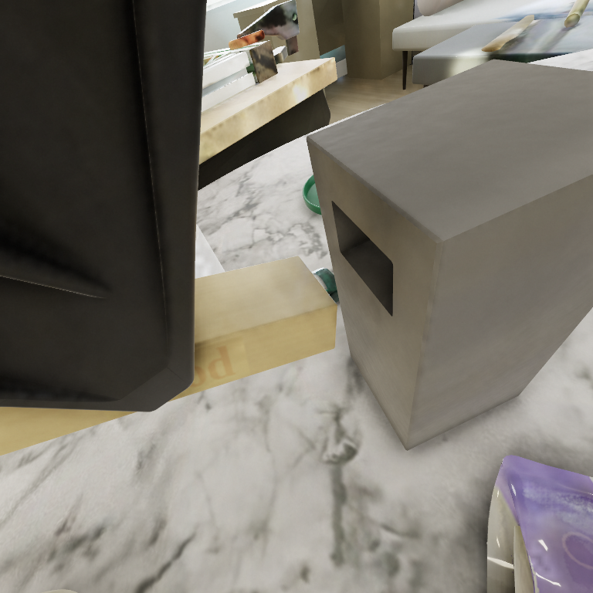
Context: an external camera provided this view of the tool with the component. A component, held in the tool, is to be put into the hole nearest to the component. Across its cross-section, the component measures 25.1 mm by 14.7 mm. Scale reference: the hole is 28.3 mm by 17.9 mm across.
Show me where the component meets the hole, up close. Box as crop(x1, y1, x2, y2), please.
crop(150, 130, 420, 400)
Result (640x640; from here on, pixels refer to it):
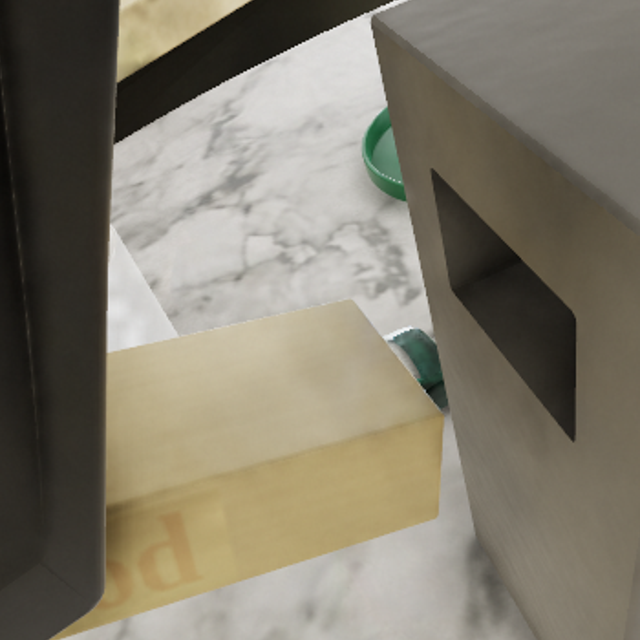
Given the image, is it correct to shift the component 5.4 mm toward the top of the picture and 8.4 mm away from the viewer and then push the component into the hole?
Not yet. That move goes the wrong way. Swing the component's rear end 9.1 deg toward the bottom of the picture and 11.5 deg away from the viewer, pivoting on its leading end. Twist it 6.8 deg clockwise, as seen from its rear end. Move the component 5.4 mm toward the top of the picture and 8.4 mm toward the viewer. Then push it straight in.
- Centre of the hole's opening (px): (499, 299)
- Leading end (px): (394, 400)
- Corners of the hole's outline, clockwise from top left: (429, 165), (576, 315), (575, 445), (450, 289)
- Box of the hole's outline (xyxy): [429, 165, 576, 445]
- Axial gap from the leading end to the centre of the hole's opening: 13.3 mm
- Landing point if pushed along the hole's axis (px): (498, 353)
